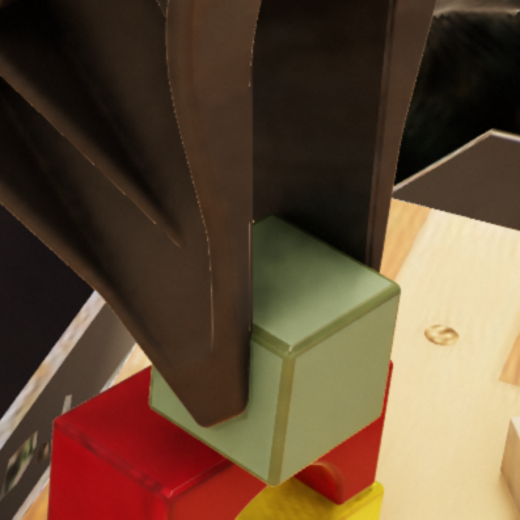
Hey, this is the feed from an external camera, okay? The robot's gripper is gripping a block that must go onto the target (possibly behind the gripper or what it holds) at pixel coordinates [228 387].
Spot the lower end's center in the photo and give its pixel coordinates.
[264, 414]
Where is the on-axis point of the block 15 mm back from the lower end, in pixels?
[273, 344]
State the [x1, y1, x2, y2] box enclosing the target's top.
[49, 289, 397, 498]
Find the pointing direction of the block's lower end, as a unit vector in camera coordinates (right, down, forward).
[-0.07, 0.82, 0.57]
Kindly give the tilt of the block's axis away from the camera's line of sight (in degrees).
52
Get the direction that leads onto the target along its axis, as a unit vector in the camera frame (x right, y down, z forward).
[-0.08, 0.83, 0.55]
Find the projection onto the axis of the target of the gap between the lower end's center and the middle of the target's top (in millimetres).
7.6
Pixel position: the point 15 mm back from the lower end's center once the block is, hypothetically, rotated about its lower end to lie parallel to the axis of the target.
[273, 343]
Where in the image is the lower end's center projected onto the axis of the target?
[232, 353]
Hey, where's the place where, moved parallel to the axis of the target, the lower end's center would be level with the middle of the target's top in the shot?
[260, 448]
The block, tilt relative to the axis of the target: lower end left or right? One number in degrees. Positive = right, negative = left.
0
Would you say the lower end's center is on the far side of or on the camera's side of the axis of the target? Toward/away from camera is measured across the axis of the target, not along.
camera's side
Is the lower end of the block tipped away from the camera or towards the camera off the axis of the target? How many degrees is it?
1° away
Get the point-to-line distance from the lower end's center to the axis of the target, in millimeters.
17.9
